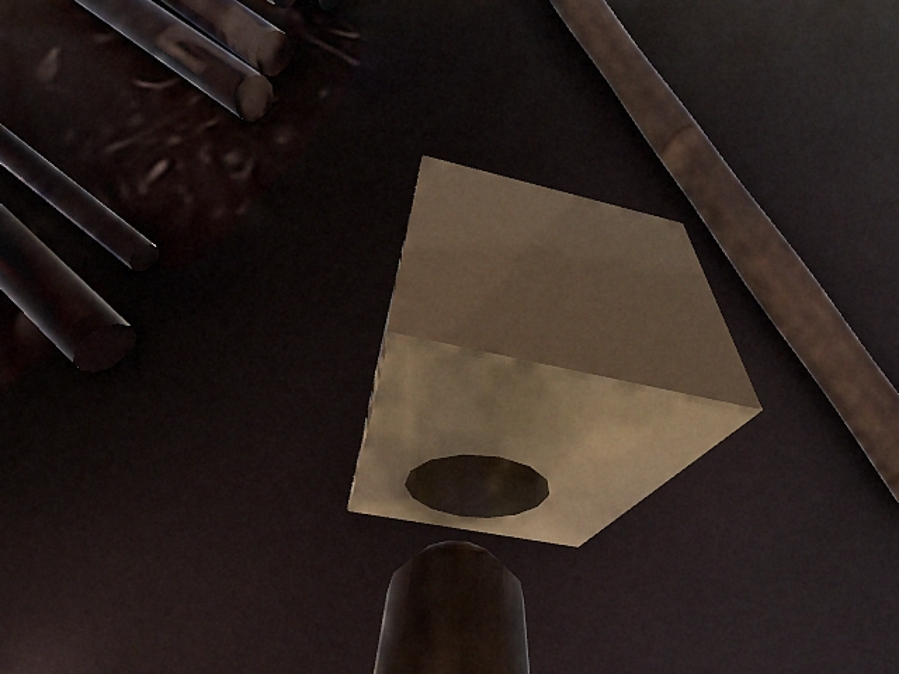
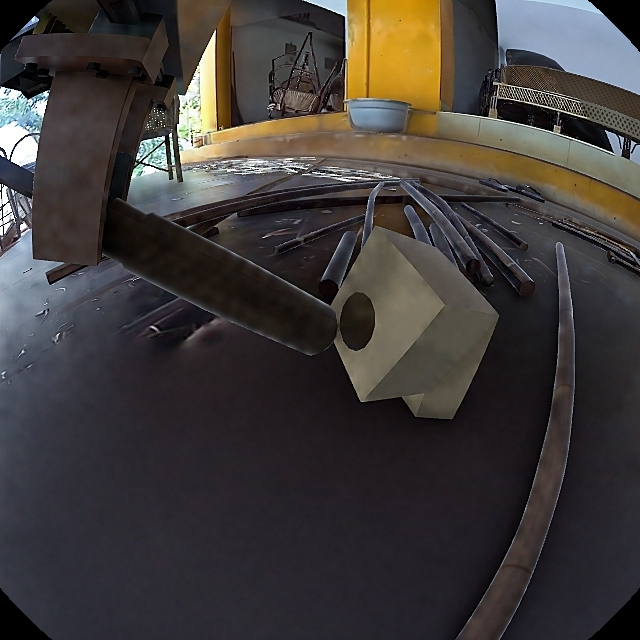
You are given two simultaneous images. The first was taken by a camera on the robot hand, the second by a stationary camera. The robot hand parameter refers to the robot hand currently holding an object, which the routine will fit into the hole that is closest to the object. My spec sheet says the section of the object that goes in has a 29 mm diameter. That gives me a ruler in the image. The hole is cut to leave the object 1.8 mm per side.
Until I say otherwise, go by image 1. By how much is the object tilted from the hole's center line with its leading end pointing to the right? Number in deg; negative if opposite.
-1
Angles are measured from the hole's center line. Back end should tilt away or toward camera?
away
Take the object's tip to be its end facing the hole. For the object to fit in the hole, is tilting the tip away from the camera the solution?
No
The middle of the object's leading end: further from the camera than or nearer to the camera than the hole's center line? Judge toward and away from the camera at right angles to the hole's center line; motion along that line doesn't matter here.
Further
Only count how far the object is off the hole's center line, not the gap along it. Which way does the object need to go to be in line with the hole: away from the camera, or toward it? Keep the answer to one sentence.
It needs to go toward the camera.
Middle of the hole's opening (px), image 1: (476, 489)
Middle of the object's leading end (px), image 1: (456, 571)
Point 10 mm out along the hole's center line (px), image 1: (475, 534)
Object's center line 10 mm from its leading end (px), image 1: (454, 614)
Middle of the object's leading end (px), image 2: (324, 333)
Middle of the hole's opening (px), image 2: (356, 321)
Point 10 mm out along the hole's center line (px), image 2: (341, 320)
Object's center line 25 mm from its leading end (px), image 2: (289, 316)
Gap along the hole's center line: 14.4 mm
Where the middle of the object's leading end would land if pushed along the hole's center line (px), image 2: (346, 334)
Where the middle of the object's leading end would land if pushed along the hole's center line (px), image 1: (459, 508)
